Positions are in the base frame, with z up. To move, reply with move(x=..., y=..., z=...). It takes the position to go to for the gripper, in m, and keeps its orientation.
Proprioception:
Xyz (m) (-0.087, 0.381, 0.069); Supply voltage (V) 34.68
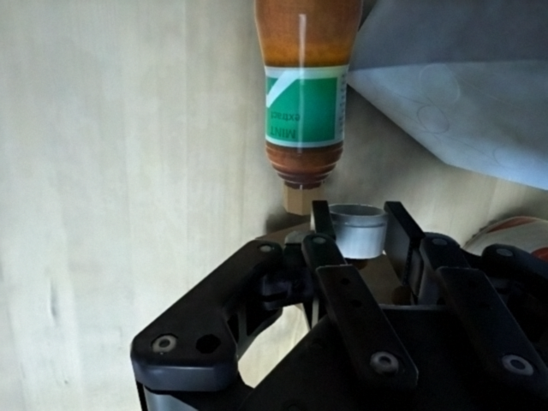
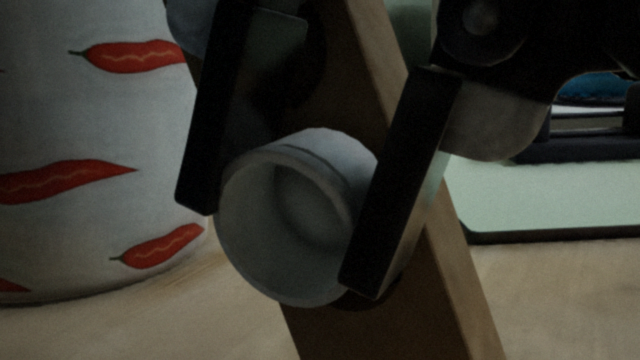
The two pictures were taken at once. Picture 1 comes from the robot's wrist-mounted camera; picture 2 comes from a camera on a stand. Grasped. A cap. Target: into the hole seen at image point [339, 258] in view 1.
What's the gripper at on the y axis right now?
0.381
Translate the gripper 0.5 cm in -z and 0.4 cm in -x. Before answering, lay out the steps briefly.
Now at (-0.087, 0.381, 0.069)
Move by (-0.004, 0.000, -0.005)
x: -0.087 - 0.004 = -0.091
y: 0.381 + 0.000 = 0.381
z: 0.069 - 0.005 = 0.064
So: move(x=-0.091, y=0.381, z=0.064)
